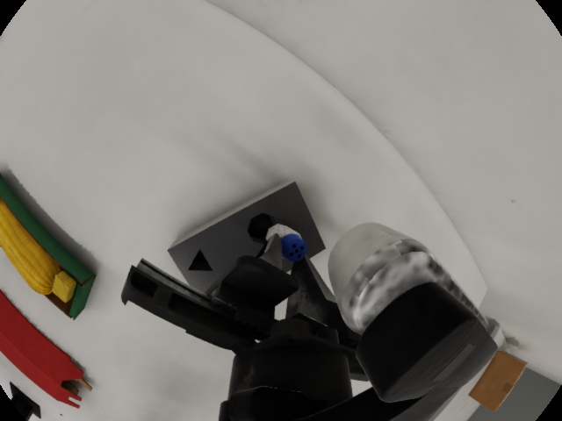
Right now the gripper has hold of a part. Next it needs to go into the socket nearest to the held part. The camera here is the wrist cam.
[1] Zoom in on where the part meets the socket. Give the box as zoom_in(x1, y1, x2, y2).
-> zoom_in(210, 200, 310, 300)
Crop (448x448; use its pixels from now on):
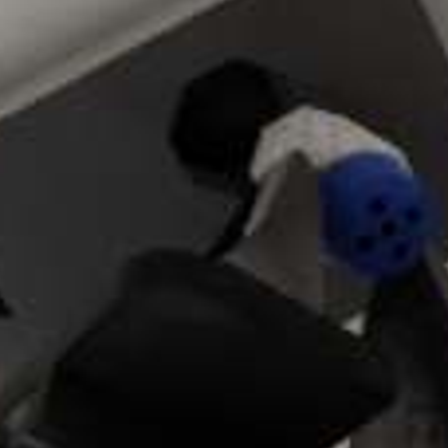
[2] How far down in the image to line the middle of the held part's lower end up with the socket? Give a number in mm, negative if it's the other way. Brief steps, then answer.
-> Leading end at (305, 161), socket at (239, 129)
Gap along the axis ≈ 8.6 mm
Pushed straight in, it lands at (294, 153)
Its miss has a component of 26.7 px down in the image
Scale that way ≈ 4.71 px/mm
Offset = 26.7 / 4.71 = 5.7 mm
So: -5.7
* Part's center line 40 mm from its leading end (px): (375, 218)
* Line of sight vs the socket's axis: 15°
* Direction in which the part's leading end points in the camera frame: [-0.31, -0.13, 0.94]
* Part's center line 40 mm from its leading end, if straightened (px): (367, 209)
